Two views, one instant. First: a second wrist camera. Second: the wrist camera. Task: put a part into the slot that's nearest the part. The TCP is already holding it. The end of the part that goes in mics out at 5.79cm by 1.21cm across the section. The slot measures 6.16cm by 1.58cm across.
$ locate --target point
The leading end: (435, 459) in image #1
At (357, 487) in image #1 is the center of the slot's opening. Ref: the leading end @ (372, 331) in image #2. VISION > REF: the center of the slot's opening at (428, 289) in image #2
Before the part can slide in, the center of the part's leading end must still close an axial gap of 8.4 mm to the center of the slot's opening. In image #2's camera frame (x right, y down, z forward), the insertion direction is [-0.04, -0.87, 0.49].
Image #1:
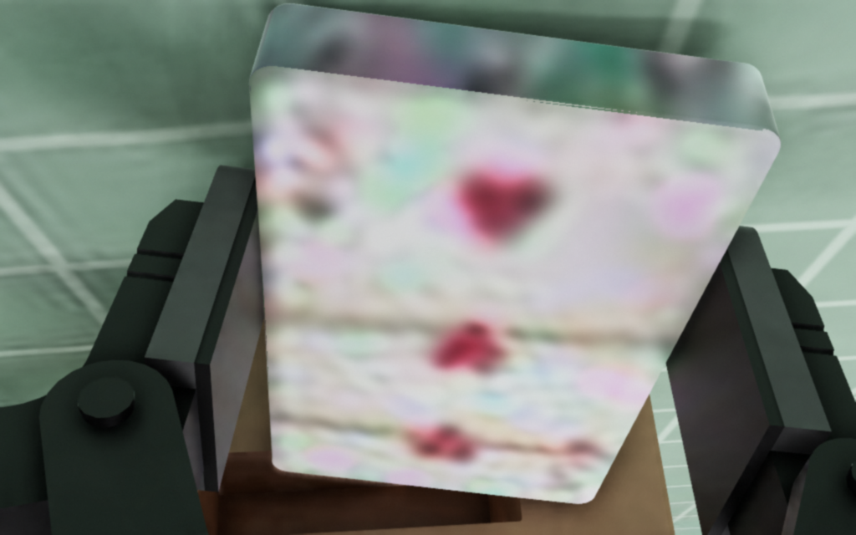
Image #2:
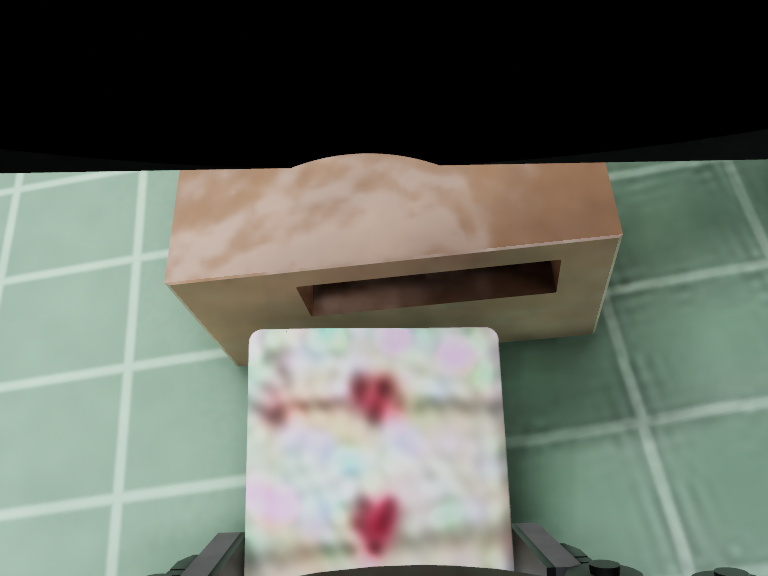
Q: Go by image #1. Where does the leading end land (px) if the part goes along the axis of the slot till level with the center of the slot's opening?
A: (431, 470)
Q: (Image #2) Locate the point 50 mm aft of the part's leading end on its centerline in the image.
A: (377, 552)
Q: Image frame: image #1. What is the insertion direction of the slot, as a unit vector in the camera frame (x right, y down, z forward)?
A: [-0.08, 0.43, 0.90]
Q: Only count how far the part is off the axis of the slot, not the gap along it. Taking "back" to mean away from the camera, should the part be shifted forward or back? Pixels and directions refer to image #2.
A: forward
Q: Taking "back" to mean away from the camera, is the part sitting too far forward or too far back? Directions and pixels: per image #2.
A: too far back
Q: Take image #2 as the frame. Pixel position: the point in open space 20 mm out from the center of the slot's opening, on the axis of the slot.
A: (434, 366)
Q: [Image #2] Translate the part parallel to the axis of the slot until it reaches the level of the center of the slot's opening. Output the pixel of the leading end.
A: (372, 300)
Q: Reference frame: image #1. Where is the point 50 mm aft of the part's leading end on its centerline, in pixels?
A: (475, 288)
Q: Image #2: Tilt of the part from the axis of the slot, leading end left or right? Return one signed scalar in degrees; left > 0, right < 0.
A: -1
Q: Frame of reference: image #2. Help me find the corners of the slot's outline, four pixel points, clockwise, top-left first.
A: (295, 286), (561, 259), (556, 292), (311, 316)
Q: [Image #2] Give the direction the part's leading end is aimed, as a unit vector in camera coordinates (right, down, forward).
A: [-0.03, -0.97, 0.24]
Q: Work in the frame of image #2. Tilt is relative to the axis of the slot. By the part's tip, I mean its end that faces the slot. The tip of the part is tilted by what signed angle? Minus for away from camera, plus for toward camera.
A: +15°
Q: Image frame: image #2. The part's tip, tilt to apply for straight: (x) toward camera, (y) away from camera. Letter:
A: y
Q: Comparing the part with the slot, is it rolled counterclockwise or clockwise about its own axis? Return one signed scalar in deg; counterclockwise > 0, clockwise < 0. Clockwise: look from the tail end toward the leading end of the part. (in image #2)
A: -9
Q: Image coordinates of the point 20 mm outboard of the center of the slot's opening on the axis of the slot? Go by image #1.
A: (359, 462)
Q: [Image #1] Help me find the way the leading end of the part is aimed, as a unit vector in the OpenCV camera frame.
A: [-0.11, 0.65, 0.75]
